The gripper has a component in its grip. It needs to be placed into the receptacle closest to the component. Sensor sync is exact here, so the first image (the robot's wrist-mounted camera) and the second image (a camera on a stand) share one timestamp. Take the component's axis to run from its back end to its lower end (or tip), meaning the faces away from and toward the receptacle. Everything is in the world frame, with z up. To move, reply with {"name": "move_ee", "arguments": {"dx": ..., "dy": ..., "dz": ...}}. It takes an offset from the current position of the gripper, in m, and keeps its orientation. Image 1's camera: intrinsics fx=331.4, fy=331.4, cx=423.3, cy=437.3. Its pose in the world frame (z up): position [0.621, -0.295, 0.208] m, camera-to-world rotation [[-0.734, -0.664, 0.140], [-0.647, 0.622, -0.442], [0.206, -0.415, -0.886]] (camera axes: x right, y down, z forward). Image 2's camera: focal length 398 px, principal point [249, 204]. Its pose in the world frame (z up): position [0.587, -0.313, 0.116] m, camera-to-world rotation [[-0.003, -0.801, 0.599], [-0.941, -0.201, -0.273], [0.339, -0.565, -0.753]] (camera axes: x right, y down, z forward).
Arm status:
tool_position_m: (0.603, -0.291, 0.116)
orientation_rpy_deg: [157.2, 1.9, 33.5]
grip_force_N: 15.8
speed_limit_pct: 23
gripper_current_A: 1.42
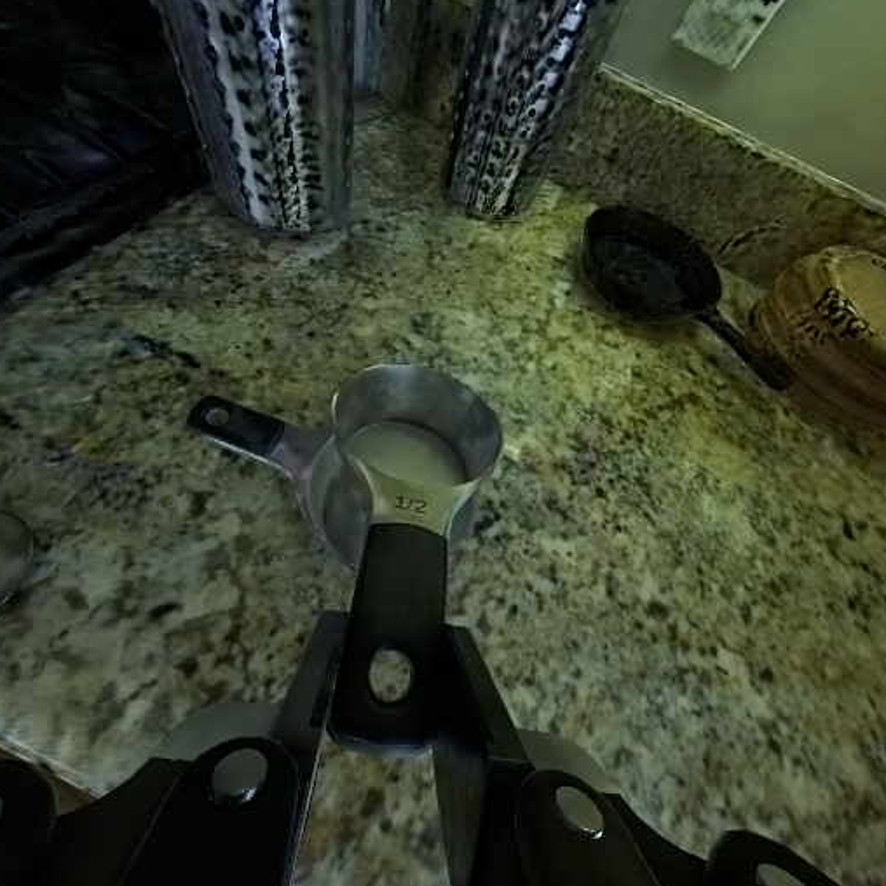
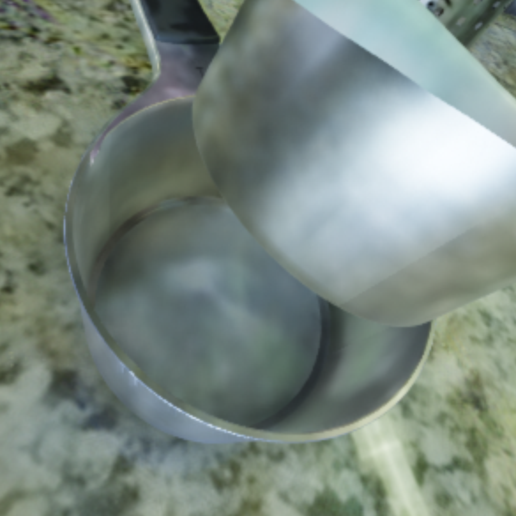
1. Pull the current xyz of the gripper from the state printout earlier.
(0.603, -0.291, 0.116)
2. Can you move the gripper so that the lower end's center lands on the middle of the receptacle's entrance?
{"name": "move_ee", "arguments": {"dx": -0.002, "dy": 0.006, "dz": -0.012}}
